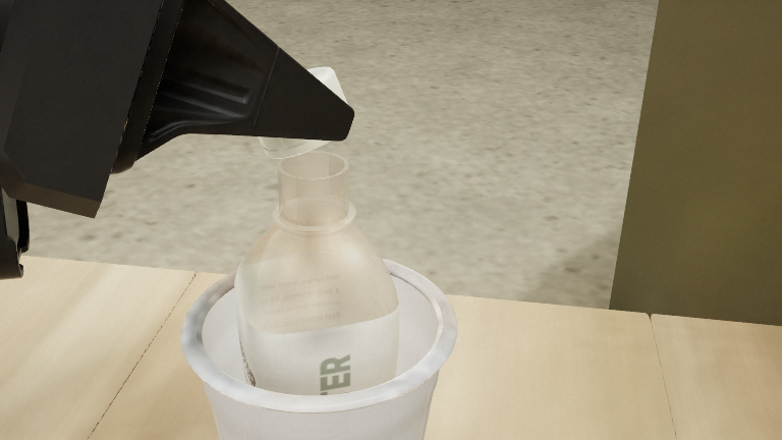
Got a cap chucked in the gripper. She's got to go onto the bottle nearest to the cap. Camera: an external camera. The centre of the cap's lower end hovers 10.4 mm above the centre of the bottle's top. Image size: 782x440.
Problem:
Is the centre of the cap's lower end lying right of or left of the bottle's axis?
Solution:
left
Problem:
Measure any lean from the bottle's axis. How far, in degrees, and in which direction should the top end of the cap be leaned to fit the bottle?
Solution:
21.4° to the right
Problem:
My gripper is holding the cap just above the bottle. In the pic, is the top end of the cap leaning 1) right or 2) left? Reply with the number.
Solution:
2
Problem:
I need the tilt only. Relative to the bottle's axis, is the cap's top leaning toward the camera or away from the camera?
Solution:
away
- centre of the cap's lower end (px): (310, 136)
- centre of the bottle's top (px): (313, 164)
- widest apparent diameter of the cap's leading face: 94 px
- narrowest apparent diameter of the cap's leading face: 26 px
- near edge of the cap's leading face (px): (308, 151)
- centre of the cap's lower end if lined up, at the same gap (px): (312, 136)
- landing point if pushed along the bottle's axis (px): (310, 164)
